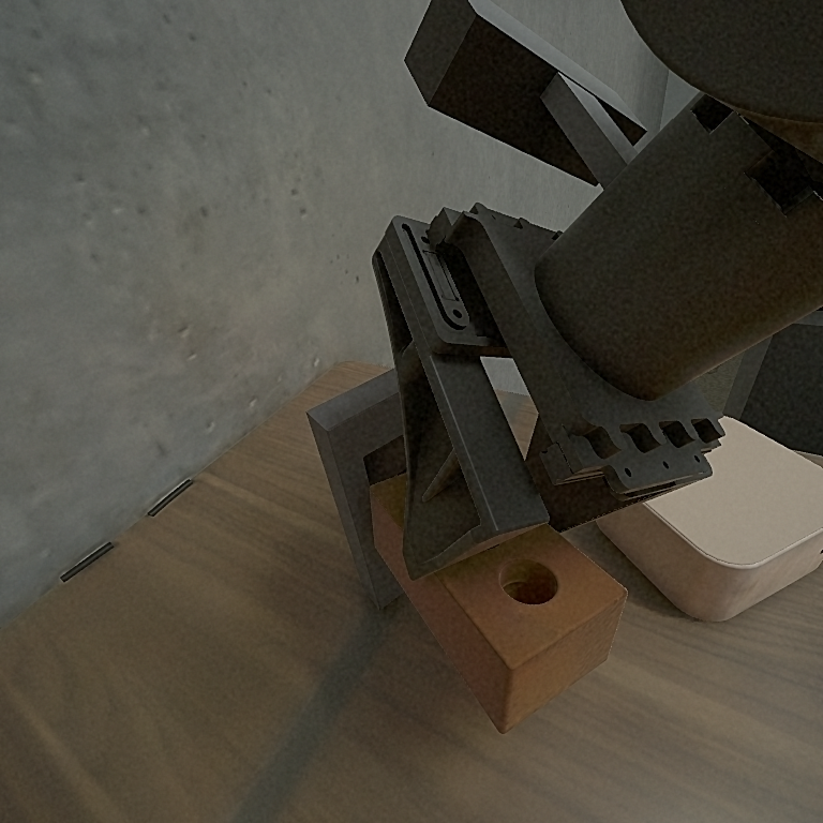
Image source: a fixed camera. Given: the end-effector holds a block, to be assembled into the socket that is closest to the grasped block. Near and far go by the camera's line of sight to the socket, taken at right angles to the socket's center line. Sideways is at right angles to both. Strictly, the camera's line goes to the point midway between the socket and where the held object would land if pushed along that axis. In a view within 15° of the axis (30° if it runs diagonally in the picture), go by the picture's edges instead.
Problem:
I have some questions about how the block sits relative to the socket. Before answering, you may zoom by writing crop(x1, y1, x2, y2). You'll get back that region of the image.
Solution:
crop(260, 370, 650, 760)
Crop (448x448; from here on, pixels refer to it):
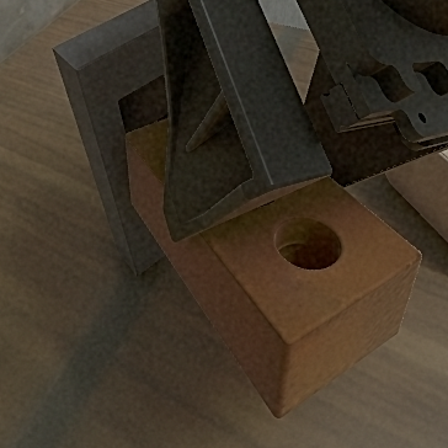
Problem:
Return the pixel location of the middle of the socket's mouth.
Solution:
[175, 103]
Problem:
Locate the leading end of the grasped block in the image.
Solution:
[180, 147]
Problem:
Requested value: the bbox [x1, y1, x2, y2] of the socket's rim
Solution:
[117, 42, 223, 165]
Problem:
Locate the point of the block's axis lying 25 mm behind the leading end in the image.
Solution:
[211, 181]
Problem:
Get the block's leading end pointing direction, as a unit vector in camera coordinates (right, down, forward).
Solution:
[-0.49, -0.41, 0.77]
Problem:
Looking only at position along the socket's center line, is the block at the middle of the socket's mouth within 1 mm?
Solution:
No
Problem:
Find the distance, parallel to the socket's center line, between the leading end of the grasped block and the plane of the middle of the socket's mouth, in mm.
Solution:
10.0 mm
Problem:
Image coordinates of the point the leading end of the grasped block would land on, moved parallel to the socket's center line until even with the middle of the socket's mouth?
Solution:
[167, 135]
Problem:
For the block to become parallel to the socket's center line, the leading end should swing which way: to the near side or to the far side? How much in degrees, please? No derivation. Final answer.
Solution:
6.6° to the near side
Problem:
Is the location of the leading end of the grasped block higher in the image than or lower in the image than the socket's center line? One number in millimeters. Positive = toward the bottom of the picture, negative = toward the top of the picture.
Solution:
13.6
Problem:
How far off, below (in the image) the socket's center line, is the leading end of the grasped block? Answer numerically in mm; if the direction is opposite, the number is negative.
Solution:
13.6
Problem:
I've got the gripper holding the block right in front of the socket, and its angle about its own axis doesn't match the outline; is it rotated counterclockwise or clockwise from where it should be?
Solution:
It's rotated 8.4° clockwise from where it should be.
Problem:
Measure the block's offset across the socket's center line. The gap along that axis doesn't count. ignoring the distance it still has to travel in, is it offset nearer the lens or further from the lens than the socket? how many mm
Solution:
further from the lens, 10.5 mm
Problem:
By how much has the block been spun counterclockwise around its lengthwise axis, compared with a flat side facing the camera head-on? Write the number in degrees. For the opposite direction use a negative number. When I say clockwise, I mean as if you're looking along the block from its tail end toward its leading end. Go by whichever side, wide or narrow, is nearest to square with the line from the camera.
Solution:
-30.2
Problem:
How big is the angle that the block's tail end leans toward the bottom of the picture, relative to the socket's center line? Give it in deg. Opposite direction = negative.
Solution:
4.7
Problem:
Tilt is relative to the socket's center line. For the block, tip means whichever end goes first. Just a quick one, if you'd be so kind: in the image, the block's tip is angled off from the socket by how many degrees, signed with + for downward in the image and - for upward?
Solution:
-4.7°
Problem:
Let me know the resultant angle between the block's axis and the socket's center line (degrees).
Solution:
8.1
